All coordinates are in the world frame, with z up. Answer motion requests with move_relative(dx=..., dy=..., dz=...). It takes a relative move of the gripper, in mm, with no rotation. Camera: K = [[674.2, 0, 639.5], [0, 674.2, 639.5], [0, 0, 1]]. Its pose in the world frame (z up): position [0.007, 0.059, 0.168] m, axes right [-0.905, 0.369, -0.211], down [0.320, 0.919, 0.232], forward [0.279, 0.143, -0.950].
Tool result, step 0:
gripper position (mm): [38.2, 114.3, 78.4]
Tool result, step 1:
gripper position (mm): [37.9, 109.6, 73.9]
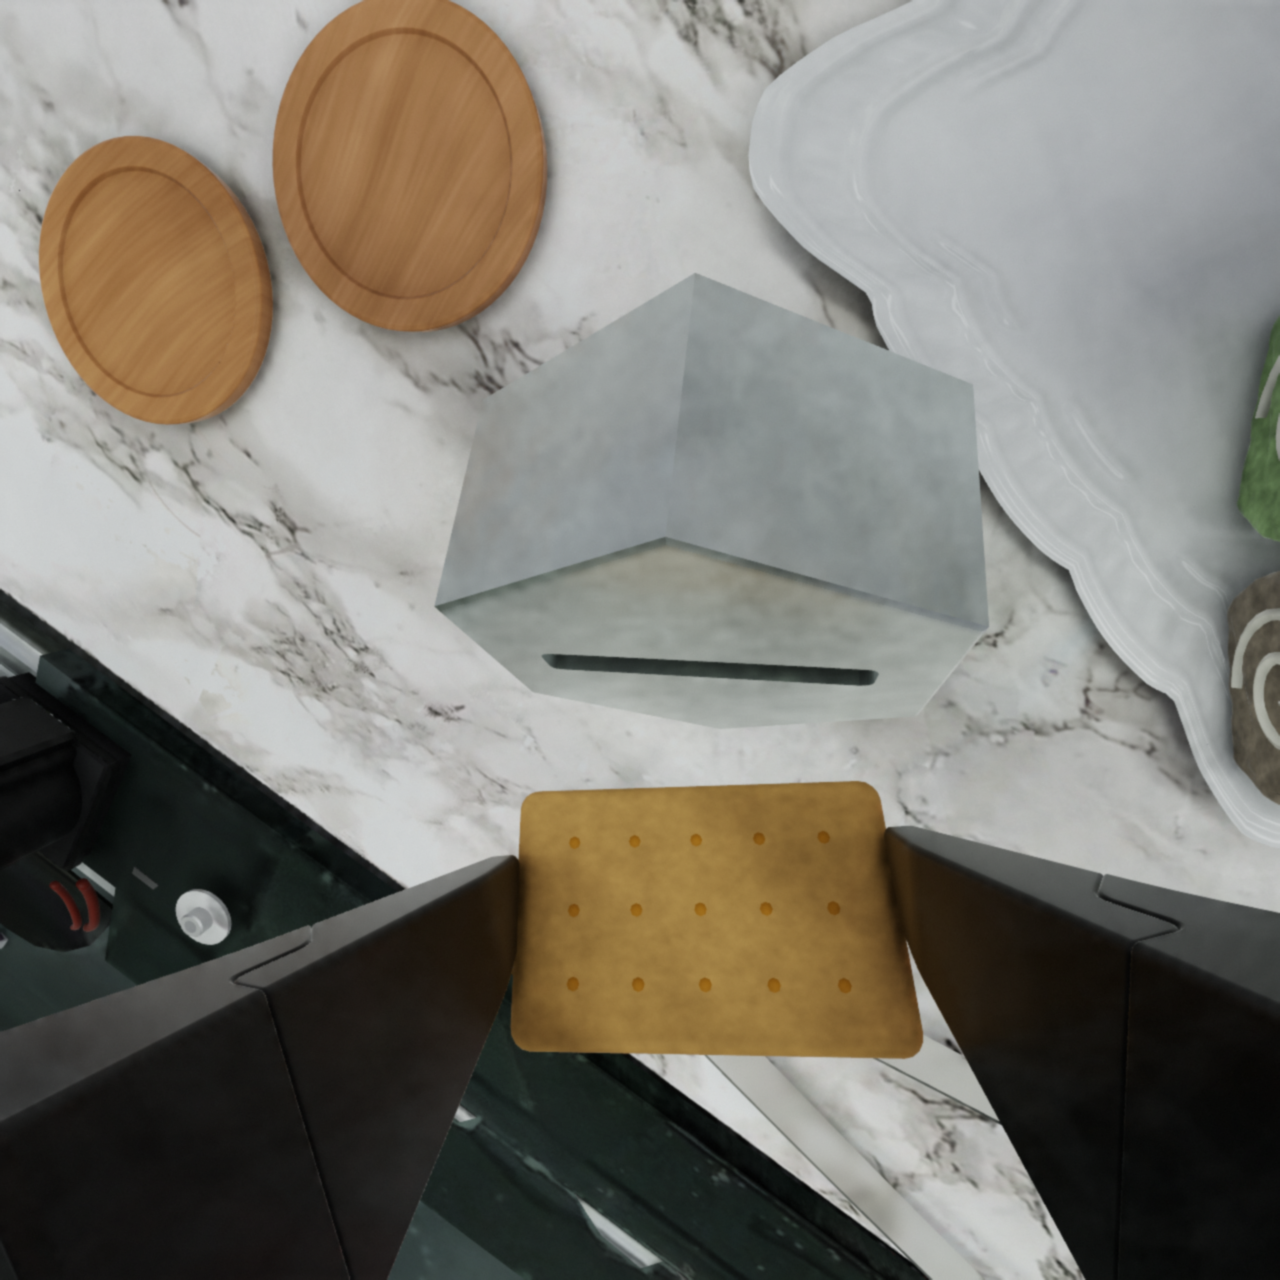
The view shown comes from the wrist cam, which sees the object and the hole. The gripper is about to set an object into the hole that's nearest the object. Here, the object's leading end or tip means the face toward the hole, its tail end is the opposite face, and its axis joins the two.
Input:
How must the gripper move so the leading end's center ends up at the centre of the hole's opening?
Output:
move_relative(dx=-5.5, dy=-15.5, dz=-14.1)

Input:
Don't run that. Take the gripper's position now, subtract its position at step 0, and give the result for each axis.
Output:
[-0.3, -4.7, -4.5]

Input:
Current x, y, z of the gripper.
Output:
[37.9, 109.6, 73.9]
